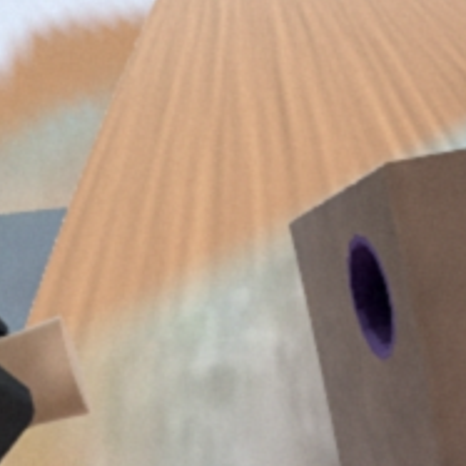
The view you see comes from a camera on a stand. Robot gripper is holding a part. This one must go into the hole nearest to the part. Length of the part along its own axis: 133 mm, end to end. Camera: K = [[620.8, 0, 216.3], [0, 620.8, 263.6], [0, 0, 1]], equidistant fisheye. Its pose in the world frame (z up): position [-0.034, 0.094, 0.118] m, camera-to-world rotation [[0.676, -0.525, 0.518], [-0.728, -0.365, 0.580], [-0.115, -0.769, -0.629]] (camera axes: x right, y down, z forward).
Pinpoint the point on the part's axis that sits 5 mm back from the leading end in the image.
(35,377)
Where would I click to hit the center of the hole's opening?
(369,297)
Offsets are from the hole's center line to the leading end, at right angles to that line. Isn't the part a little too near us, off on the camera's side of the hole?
Yes
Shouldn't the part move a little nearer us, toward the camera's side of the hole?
No
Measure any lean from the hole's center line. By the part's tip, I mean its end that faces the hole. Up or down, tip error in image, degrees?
Up 5°
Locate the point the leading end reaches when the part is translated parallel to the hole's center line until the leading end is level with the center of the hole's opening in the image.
(384,294)
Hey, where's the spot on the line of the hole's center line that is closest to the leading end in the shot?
(83,363)
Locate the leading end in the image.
(76,365)
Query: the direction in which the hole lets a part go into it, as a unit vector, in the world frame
[0.81, -0.58, 0.00]
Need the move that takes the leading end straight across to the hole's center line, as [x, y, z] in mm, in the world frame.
[2.4, 3.3, -4.1]
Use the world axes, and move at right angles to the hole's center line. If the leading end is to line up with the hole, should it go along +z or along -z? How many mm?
4 mm -z
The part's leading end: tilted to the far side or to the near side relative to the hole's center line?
far side
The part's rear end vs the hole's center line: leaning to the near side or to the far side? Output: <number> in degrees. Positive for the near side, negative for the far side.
4
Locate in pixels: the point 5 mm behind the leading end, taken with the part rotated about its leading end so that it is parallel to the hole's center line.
(35,373)
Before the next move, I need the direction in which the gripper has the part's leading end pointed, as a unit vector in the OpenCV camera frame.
[0.94, -0.29, 0.17]
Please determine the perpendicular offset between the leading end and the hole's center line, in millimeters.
6
